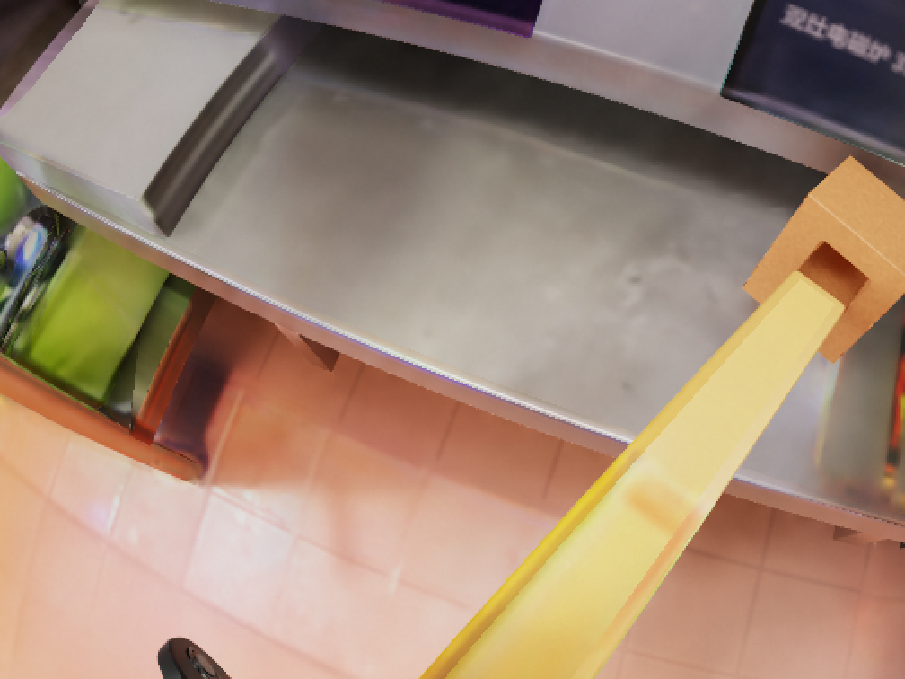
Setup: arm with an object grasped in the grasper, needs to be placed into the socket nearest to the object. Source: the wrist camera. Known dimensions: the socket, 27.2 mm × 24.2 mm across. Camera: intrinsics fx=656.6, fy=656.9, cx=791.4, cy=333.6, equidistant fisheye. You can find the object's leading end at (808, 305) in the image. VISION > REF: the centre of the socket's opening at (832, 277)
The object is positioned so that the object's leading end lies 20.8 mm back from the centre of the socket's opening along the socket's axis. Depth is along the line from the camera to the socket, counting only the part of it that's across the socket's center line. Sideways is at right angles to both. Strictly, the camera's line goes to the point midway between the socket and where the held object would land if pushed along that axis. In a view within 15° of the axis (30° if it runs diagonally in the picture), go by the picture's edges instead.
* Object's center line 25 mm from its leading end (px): (782, 338)
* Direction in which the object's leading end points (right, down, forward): [0.40, -0.52, 0.75]
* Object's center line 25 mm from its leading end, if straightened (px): (779, 341)
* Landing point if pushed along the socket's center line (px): (829, 278)
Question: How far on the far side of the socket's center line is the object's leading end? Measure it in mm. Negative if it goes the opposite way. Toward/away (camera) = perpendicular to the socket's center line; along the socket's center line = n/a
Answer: 2
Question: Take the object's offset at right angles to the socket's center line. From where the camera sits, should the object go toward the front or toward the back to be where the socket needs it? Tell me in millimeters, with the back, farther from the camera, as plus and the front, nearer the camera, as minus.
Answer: -2 mm
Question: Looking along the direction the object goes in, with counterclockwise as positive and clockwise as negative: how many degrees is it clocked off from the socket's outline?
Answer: 5°
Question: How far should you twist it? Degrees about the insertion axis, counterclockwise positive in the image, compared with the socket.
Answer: -5
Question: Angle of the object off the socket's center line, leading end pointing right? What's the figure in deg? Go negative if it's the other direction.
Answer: 0
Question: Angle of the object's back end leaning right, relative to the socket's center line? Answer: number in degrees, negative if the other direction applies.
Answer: 0
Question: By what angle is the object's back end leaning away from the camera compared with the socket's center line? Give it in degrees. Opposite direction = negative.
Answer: -4
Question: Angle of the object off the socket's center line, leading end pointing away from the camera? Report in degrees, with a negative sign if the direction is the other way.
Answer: 4
